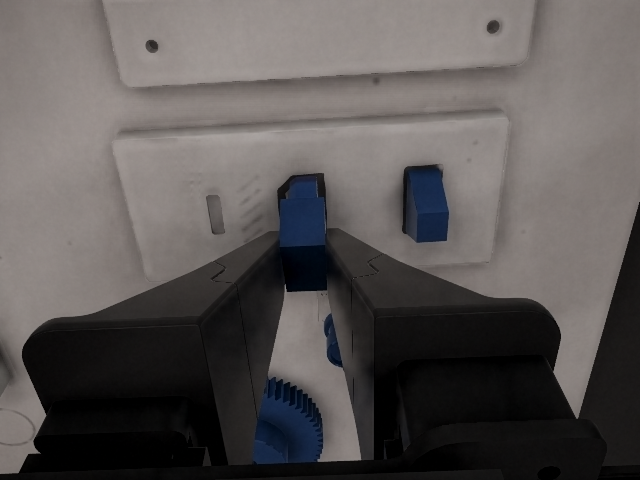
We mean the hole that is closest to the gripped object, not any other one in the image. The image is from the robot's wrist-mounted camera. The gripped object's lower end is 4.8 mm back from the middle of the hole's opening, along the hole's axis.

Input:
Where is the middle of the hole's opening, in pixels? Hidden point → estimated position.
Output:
(302, 208)
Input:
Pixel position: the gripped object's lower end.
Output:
(304, 196)
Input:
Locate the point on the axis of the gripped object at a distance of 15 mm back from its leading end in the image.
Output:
(304, 235)
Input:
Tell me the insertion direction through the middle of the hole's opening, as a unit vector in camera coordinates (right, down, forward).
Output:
[-0.03, -0.52, 0.85]
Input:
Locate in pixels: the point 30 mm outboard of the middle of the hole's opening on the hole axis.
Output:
(303, 261)
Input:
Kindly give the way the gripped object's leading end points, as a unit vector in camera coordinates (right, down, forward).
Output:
[-0.02, -0.78, 0.62]
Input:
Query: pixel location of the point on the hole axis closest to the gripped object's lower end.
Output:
(302, 215)
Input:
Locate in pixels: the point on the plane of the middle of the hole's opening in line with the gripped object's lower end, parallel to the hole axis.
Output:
(304, 189)
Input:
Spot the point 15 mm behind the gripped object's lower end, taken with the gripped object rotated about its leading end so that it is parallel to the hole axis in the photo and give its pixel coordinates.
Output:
(305, 221)
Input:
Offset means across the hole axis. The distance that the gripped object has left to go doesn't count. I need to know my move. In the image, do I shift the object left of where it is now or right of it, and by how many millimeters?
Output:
Left of it, 0.6 mm
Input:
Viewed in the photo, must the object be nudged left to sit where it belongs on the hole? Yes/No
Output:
Yes
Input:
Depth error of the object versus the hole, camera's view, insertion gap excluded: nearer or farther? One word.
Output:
nearer
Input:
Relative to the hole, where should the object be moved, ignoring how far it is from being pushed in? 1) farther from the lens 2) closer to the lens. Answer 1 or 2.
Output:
1
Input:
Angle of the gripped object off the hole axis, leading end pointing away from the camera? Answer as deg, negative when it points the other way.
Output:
-20
